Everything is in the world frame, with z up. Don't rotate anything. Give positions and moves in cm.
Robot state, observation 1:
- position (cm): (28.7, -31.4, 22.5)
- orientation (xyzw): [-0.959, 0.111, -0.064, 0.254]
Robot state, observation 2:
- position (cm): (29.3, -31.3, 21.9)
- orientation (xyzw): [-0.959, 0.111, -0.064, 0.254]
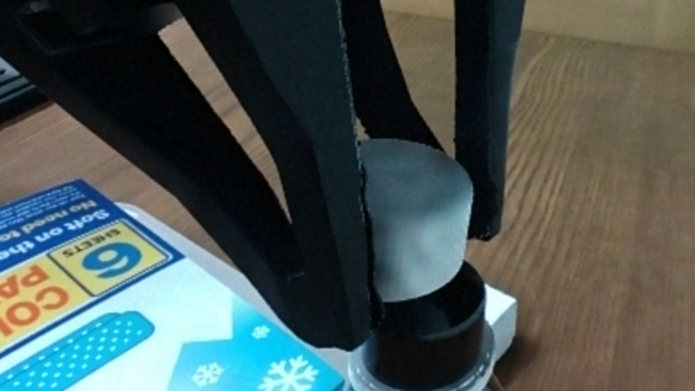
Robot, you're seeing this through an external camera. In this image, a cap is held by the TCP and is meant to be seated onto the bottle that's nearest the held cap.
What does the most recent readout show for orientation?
[-0.959, 0.111, -0.064, 0.254]
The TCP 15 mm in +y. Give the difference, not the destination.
(0.0, 1.5, 0.0)
